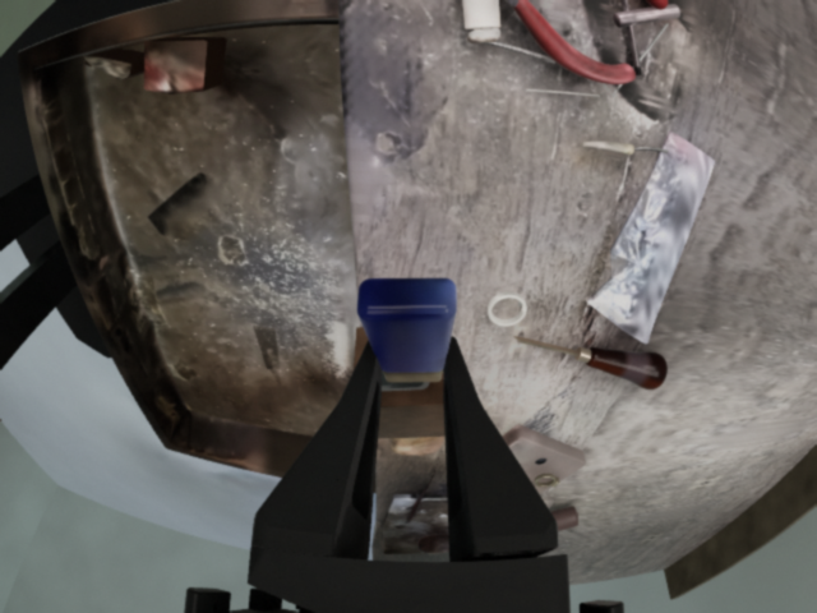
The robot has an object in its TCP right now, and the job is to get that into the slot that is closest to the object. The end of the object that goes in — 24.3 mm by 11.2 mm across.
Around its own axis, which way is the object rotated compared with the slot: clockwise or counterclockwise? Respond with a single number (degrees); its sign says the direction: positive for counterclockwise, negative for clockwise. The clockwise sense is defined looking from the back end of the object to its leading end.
-1

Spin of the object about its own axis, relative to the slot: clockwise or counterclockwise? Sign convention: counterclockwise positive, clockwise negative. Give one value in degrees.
-1

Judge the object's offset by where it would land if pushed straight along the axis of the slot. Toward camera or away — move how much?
2.6 mm away from the camera.

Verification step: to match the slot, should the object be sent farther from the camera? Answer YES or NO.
YES

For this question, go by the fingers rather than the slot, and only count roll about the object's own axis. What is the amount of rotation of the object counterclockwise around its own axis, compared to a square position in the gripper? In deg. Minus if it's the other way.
1

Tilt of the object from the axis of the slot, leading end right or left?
Left

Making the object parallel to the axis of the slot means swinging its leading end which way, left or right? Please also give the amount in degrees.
Right, 2°

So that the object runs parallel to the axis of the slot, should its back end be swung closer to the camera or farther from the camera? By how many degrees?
Farther, 13°

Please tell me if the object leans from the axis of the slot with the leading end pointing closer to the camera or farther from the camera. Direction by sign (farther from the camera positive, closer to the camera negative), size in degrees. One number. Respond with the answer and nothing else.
13
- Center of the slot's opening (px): (395, 375)
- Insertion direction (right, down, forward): [0.11, 0.57, 0.82]
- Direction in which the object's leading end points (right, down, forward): [0.02, 0.38, 0.93]
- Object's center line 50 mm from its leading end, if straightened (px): (397, 302)
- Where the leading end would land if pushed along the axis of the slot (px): (414, 375)
